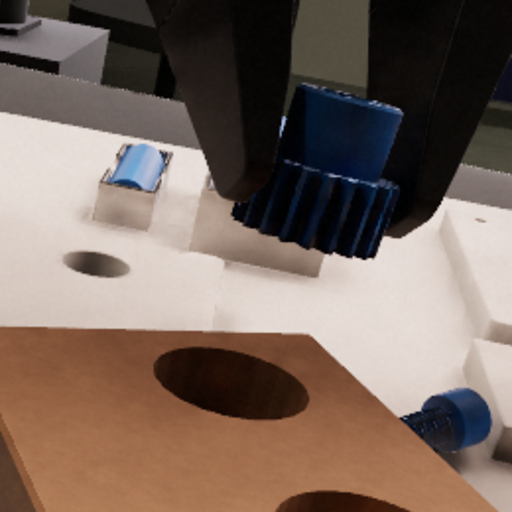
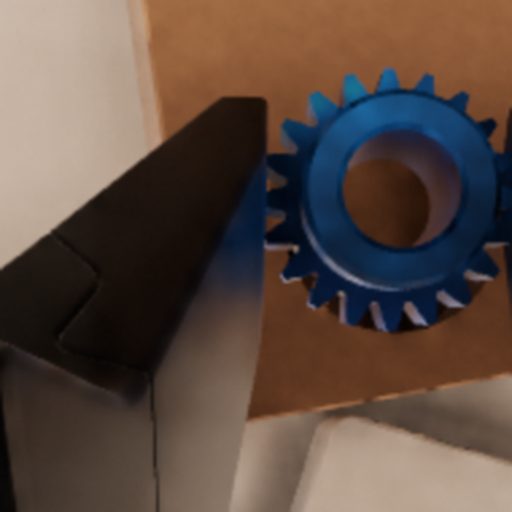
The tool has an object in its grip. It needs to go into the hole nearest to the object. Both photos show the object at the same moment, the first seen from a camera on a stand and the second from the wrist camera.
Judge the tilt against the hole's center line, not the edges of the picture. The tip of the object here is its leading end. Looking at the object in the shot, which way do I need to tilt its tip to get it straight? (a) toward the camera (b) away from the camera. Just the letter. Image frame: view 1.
b
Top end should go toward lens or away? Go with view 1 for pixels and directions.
toward
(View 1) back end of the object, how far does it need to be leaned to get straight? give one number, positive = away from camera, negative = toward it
-7°
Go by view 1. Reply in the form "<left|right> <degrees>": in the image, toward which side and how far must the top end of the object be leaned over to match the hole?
left 4
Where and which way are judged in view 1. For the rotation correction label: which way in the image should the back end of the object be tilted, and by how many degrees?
Left, 4°
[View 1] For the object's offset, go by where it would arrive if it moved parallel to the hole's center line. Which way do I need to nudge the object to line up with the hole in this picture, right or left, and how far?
Left, 4.7 mm
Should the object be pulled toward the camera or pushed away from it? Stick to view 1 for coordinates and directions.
pulled
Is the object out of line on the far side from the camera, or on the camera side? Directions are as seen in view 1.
On the far side from the camera, 4.7 mm.
